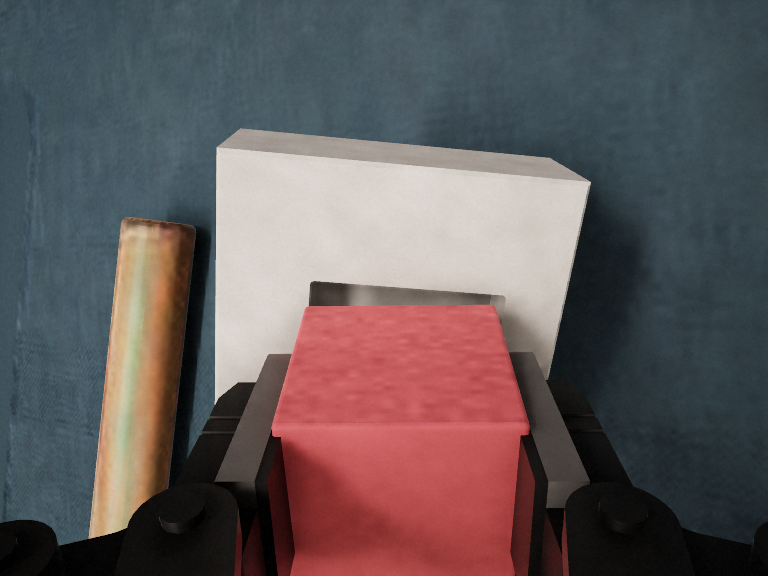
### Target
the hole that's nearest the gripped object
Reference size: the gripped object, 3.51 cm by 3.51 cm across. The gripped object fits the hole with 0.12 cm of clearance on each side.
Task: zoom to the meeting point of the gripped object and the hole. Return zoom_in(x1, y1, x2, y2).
zoom_in(190, 176, 590, 576)
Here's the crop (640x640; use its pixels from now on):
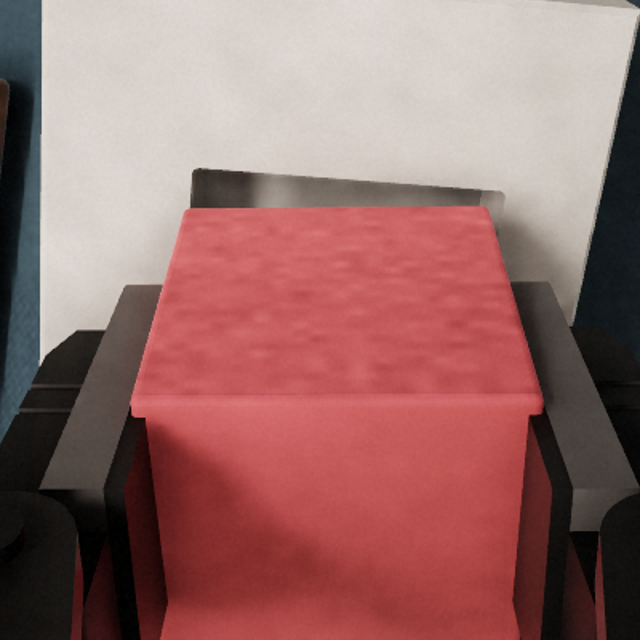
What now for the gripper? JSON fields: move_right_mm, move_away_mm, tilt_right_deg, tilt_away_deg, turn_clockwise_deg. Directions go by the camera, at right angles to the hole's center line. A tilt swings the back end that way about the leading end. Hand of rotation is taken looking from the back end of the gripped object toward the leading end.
{"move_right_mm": -0.1, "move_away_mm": -0.3, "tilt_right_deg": 5, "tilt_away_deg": -5, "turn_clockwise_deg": 7}
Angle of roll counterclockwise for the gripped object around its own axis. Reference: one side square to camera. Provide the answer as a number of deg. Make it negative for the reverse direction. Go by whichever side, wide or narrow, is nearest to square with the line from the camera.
0
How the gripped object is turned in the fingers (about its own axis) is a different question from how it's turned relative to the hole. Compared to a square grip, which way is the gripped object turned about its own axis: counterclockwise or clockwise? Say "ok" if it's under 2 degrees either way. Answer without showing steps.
ok
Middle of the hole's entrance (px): (334, 319)
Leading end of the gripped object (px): (336, 331)
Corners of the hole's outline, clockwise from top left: (192, 167), (506, 191), (458, 452), (175, 437)
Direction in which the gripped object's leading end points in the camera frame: [0.02, -0.44, 0.90]
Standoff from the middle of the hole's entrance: 3 mm
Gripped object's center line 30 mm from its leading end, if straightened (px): (360, 489)
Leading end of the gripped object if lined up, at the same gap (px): (335, 330)
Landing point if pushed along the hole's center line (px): (335, 320)
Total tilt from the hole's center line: 7 degrees
